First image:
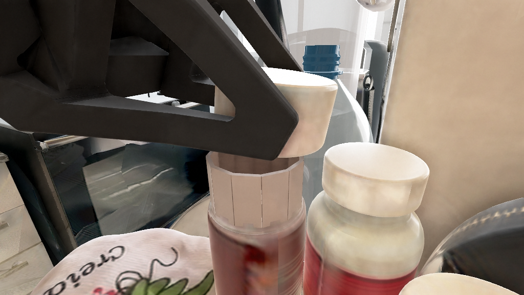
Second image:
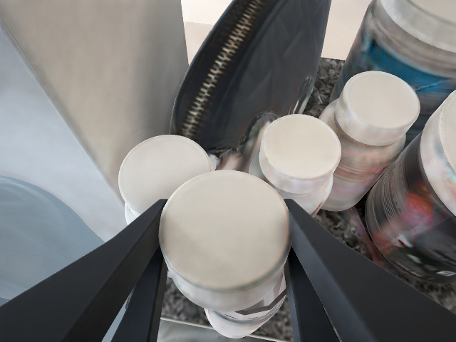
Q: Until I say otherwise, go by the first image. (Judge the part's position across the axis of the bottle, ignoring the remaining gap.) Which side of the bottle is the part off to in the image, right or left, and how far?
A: Right, 5 mm
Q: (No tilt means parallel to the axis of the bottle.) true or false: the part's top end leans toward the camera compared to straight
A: true
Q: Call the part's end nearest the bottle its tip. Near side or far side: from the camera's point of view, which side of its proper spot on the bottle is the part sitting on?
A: Far side
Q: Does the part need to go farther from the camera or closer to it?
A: Closer to the camera, by 6 mm.
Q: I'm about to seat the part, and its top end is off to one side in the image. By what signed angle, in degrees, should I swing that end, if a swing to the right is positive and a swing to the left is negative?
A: -7°
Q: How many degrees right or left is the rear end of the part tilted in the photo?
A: 7° right.
